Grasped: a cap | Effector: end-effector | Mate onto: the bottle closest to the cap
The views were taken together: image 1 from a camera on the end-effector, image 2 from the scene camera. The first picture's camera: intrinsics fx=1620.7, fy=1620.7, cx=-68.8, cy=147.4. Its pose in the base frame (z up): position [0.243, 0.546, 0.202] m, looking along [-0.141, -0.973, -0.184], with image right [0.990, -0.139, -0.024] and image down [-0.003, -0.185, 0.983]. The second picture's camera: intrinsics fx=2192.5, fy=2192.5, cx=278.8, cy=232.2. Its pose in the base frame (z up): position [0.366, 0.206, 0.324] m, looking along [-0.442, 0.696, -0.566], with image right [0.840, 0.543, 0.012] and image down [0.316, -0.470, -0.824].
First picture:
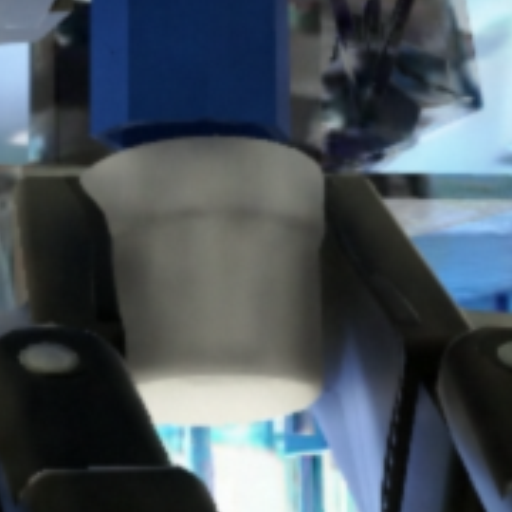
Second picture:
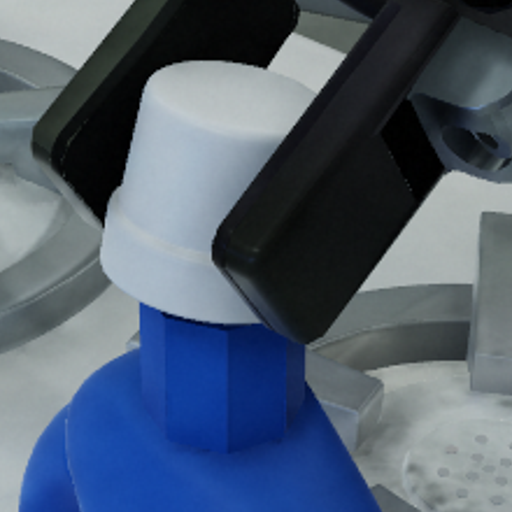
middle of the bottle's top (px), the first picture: (190, 137)
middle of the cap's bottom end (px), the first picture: (197, 184)
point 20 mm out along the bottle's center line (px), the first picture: (191, 336)
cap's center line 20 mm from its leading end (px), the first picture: (210, 372)
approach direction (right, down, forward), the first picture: [0.02, -0.98, 0.18]
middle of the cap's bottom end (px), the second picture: (206, 273)
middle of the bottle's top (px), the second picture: (223, 280)
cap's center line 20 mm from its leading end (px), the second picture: (235, 117)
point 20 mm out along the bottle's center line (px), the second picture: (223, 138)
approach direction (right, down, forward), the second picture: [-0.01, 0.82, 0.57]
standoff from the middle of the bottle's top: 4 mm
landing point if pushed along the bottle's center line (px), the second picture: (206, 301)
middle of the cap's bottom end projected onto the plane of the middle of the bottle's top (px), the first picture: (197, 146)
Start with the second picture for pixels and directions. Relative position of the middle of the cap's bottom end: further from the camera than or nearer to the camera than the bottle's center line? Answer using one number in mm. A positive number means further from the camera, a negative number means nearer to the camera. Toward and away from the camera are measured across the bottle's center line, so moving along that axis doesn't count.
-4
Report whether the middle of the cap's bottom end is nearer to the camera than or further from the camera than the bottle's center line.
nearer
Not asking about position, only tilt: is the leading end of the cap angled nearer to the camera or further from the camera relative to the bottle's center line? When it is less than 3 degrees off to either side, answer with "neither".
nearer
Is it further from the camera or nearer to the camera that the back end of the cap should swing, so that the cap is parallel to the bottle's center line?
nearer
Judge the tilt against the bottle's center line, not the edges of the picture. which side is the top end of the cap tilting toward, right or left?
right
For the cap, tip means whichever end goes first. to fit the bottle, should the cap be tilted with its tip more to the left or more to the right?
right
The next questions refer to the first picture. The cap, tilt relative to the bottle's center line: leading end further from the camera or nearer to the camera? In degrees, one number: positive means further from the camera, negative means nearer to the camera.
13
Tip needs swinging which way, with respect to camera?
Toward the camera.
